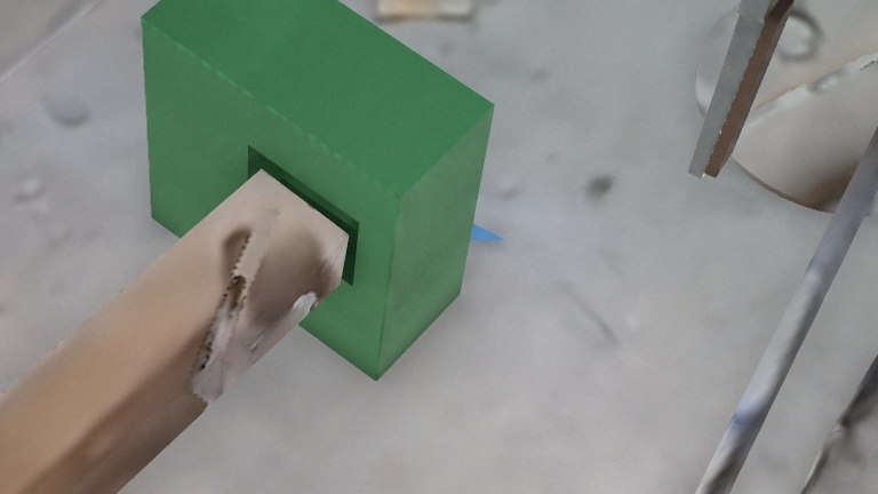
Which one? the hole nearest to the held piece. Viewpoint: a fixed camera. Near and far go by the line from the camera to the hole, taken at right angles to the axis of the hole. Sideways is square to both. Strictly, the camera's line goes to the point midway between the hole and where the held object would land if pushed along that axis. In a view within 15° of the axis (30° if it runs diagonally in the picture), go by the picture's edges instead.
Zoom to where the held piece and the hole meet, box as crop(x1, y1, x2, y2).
crop(0, 44, 450, 494)
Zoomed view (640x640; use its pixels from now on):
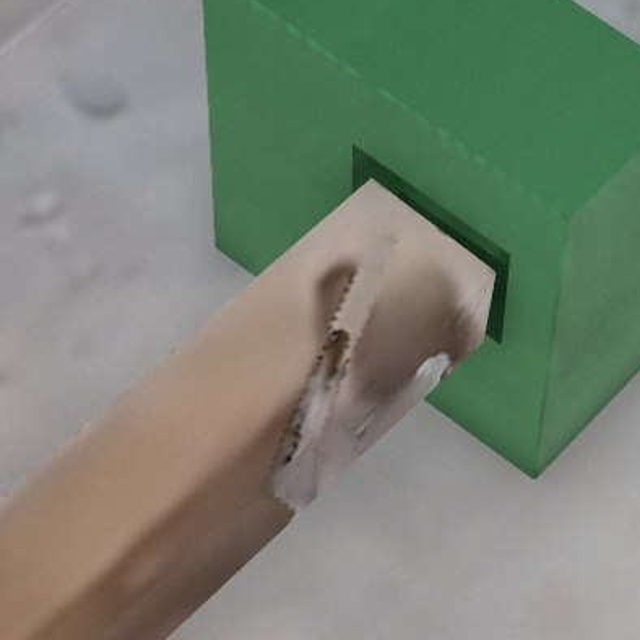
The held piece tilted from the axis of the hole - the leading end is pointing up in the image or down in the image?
Down
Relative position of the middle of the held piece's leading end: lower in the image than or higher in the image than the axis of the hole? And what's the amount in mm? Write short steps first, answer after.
Leading end at (430, 259), hole at (427, 245)
Gap along the axis ≈ 1.1 mm
Pushed straight in, it lands at (434, 254)
Its miss has a component of 11.1 px down in the image
Scale that way ≈ 6.23 px/mm
Offset = 11.1 / 6.23 = 1.8 mm
So: Lower, 1.8 mm
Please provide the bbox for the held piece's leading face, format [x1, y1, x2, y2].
[367, 175, 496, 341]
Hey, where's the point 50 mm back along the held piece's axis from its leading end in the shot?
(206, 448)
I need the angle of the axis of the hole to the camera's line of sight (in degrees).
63°
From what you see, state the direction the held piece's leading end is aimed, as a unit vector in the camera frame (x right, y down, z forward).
[0.64, -0.58, 0.50]
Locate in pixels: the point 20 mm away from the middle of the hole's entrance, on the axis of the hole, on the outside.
(345, 324)
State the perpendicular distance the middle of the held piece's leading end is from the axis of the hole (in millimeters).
1.9 mm
